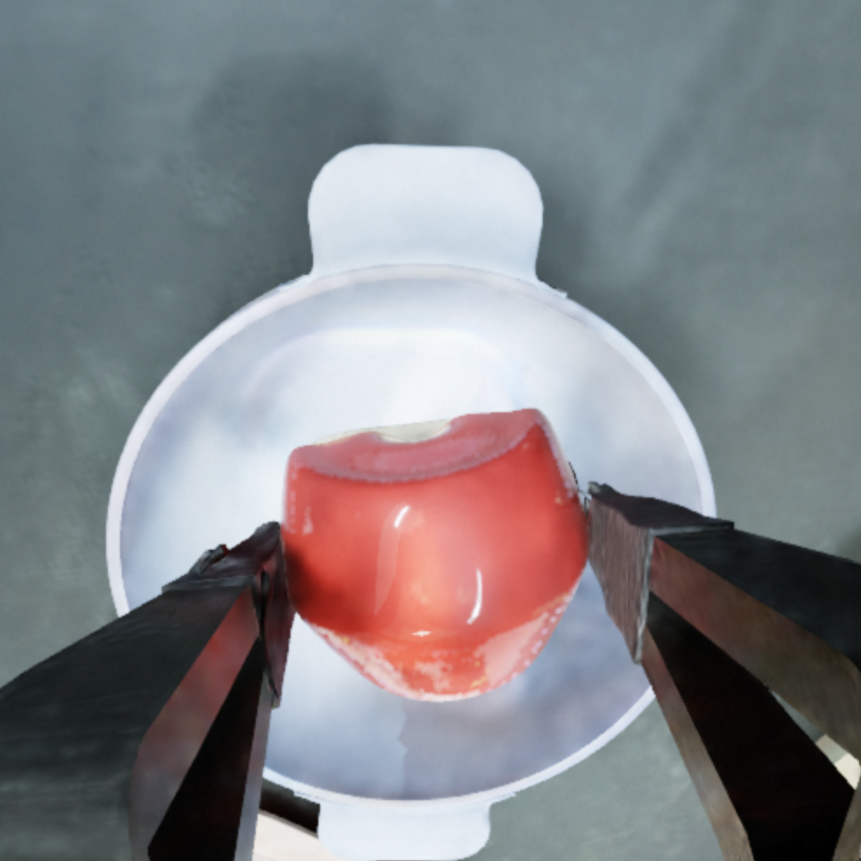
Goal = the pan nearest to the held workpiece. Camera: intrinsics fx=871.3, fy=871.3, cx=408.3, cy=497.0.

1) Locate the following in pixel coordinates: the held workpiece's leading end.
(433, 543)
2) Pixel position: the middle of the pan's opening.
(414, 574)
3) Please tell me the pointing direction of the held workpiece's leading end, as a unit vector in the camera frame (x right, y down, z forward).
[-0.06, -0.45, 0.89]
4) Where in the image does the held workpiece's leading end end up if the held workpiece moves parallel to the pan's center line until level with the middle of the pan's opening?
(429, 510)
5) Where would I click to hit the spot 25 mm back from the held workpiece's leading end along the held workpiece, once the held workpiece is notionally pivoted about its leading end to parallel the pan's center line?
(443, 617)
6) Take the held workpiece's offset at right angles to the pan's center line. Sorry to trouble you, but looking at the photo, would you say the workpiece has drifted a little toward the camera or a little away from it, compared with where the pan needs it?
toward
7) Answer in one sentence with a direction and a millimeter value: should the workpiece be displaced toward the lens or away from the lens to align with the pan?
It should be displaced 13.3 mm away from the lens.
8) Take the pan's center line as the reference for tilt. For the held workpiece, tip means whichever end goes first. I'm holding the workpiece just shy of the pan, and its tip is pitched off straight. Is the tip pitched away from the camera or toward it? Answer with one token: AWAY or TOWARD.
TOWARD
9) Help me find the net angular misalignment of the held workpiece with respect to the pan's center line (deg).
4.4 degrees
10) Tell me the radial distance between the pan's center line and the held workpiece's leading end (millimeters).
13.9 mm
